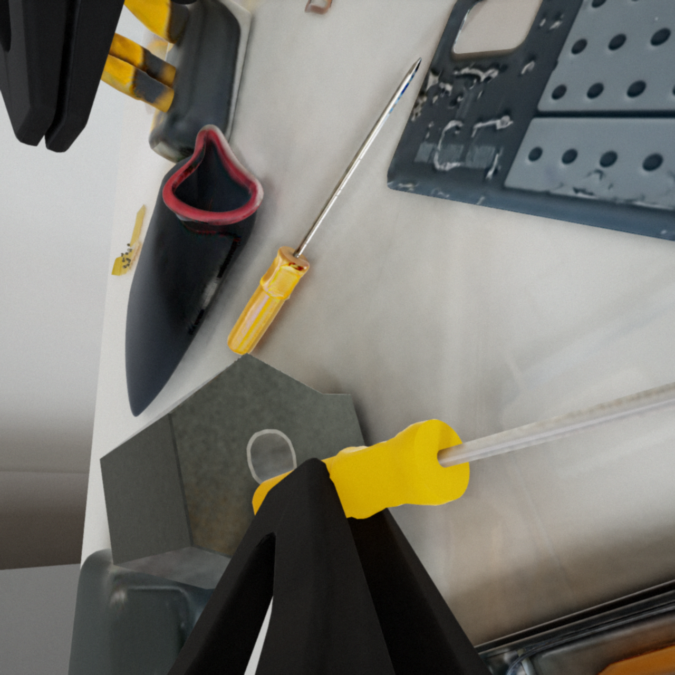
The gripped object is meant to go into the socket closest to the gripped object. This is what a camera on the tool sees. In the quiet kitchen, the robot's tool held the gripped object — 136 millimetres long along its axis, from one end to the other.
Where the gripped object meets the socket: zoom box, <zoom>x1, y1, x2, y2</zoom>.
<zoom>60, 305, 430, 675</zoom>
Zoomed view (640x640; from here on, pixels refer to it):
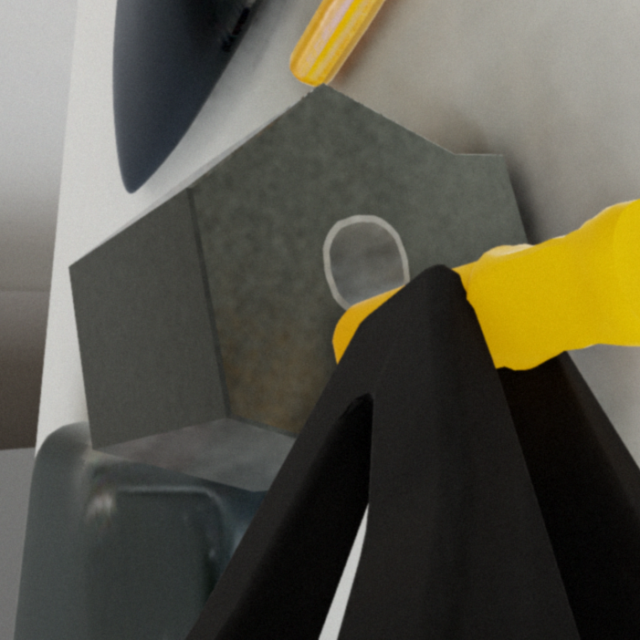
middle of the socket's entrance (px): [367, 264]
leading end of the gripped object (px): [364, 346]
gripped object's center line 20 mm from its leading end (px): [454, 322]
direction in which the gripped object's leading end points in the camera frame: [-0.60, 0.38, 0.70]

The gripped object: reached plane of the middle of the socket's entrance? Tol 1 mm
no
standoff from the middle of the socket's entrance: 13.4 mm
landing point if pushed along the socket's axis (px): [310, 362]

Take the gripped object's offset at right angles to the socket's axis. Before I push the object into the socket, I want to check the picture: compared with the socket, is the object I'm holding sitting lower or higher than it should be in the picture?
lower

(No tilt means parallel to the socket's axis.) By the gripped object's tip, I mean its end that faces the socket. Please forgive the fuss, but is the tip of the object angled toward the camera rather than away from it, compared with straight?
No

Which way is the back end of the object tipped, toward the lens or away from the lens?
Toward the lens

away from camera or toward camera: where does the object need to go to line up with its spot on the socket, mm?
away from camera, 14.2 mm
